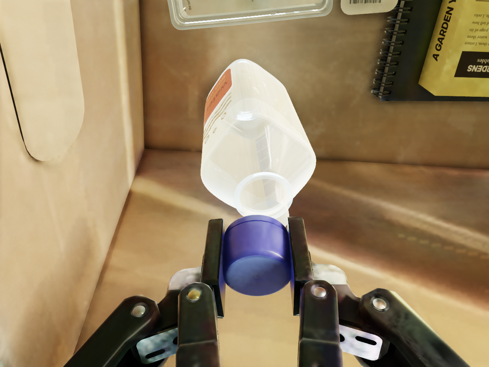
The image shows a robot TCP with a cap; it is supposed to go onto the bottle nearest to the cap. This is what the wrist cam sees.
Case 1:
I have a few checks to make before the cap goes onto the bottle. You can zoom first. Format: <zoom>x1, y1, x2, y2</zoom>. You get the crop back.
<zoom>220, 130, 380, 290</zoom>
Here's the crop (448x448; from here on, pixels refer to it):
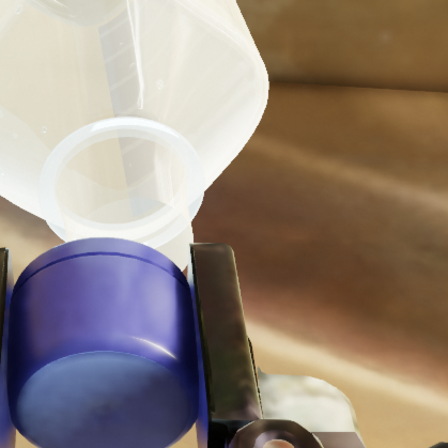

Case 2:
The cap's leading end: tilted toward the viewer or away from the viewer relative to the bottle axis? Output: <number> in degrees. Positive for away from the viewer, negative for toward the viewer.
-2.7

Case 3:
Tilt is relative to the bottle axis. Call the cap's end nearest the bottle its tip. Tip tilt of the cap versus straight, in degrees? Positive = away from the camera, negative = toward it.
-2.7°

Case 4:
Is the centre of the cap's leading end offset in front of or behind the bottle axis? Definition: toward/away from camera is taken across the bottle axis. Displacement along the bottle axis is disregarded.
In front

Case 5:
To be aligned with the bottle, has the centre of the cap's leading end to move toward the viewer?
No

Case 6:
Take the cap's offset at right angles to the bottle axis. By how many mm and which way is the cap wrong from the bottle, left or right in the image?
6.5 mm left

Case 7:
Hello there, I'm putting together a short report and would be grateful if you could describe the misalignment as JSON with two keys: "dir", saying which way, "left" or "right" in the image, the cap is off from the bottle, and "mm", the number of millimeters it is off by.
{"dir": "left", "mm": 6.5}
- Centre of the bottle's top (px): [132, 248]
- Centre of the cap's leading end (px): [101, 301]
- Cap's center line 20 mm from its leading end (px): [103, 400]
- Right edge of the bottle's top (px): [194, 239]
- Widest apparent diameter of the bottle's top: 126 px
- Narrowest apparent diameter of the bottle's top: 96 px
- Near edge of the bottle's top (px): [124, 198]
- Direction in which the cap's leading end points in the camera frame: [0.01, -0.60, 0.80]
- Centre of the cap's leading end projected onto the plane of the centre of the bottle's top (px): [90, 216]
